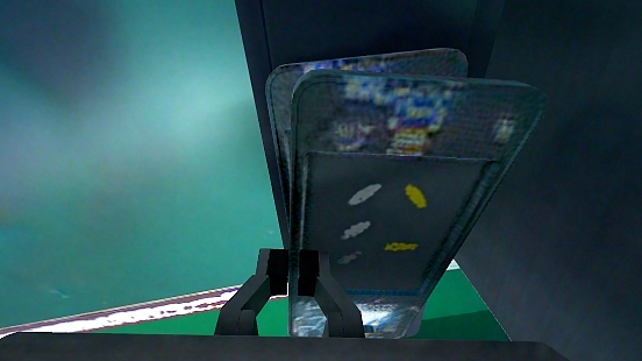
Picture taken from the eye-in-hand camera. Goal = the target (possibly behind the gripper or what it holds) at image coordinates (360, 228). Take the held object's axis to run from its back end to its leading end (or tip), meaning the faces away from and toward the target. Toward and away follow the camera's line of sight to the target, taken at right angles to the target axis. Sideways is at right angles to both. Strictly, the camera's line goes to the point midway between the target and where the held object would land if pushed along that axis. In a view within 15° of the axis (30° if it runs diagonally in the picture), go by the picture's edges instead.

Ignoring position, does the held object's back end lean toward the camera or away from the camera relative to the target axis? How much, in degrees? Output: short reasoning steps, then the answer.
If it were straight, the held object would be seen about 44° from end-on
It's seen about 49° from end-on
Its back end leans 49 - 44 = 5° away from the camera, so its leading end points toward the camera
Final answer: 5° away

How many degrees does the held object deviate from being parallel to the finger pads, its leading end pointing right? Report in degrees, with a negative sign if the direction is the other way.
0

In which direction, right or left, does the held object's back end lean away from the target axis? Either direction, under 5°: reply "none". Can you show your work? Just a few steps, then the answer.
Leading end at [366, 248]
10 mm back along its center line: [369, 263]
If it were straight, that would be at [370, 261]
The difference has a component of 0.7 px left
At about 1.91 px/mm, that's 0.7 / 1.91 = 0.4 mm
Its back end leans asin(0.4 / 10) = 2° that way, so its leading end points right
Final answer: none

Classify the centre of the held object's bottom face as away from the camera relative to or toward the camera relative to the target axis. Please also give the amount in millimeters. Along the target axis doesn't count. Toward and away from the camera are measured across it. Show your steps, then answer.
Leading end at [366, 248], target at [360, 228]
Gap along the axis ≈ 13.7 mm
Pushed straight on, it lands at [361, 233]
Its miss has a component of 5.1 px away from the camera
Scale that way ≈ 1.28 px/mm
Offset = 5.1 / 1.28 = 4.0 mm
Final answer: 4.0 mm away

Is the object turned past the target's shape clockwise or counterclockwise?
clockwise

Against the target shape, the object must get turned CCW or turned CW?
CCW

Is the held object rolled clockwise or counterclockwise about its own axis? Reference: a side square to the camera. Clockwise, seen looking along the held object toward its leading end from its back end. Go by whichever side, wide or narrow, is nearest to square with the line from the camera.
Clockwise

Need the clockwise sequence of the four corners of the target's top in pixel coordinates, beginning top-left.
[260, 67], [475, 44], [412, 312], [302, 320]

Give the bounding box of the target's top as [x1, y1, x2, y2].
[260, 44, 475, 320]

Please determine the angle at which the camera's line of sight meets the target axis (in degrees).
40

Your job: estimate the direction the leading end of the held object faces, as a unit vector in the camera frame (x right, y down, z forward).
[-0.01, -0.63, 0.78]

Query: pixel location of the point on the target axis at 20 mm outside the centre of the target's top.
[367, 251]

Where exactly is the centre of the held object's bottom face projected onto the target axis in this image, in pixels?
[365, 243]
